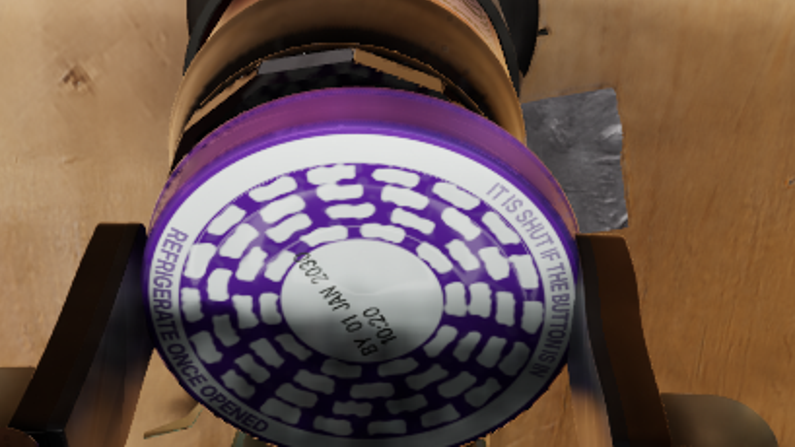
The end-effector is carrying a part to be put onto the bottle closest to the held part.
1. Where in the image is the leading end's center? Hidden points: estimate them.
[364, 271]

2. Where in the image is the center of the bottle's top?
[335, 231]

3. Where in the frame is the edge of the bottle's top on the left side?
[155, 216]

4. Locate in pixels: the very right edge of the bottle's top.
[513, 245]

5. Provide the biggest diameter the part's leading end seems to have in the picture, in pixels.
435 px

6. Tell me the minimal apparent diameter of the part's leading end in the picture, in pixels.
337 px

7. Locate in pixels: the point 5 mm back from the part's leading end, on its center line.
[362, 293]

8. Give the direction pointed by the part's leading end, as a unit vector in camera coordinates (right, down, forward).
[0.02, -0.45, 0.89]

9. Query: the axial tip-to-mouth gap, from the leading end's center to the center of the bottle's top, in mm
12.8 mm

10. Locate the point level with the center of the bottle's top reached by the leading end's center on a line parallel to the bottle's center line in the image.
[366, 231]

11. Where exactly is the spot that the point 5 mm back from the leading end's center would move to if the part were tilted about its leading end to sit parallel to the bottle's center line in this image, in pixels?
[363, 288]

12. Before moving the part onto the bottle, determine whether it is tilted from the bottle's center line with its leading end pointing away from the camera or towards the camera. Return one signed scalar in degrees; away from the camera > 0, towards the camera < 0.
-10.9

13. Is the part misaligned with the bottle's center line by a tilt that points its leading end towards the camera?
yes

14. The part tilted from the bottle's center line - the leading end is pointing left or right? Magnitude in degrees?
right, 0.1°
